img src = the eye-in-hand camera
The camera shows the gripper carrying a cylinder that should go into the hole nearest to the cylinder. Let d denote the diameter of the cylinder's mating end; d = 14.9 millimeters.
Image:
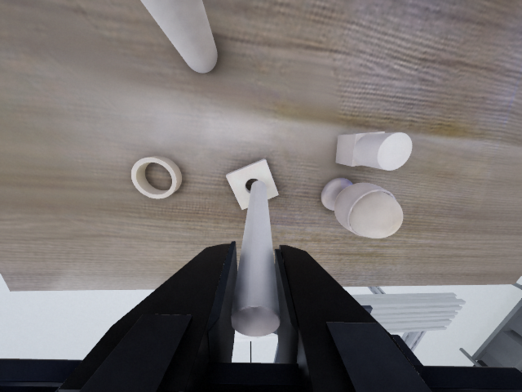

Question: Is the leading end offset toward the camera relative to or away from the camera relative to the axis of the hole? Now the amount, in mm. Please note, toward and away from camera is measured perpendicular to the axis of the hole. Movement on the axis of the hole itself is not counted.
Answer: toward, 2.1 mm

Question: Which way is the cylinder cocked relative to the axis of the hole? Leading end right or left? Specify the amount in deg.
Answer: right, 7 deg

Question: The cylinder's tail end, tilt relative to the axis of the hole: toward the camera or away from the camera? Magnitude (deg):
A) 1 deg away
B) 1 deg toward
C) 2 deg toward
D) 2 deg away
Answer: D

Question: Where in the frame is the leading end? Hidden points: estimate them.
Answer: [258, 187]

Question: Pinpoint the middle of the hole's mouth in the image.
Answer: [253, 186]

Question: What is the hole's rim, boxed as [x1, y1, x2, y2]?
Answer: [245, 178, 261, 193]

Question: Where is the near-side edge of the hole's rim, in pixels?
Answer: [251, 178]

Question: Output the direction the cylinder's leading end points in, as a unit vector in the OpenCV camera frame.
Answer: [0.01, -0.39, 0.92]

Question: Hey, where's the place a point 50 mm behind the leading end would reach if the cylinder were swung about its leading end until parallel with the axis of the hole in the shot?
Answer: [265, 208]

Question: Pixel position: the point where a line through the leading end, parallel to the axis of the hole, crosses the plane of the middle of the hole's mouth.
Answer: [257, 183]
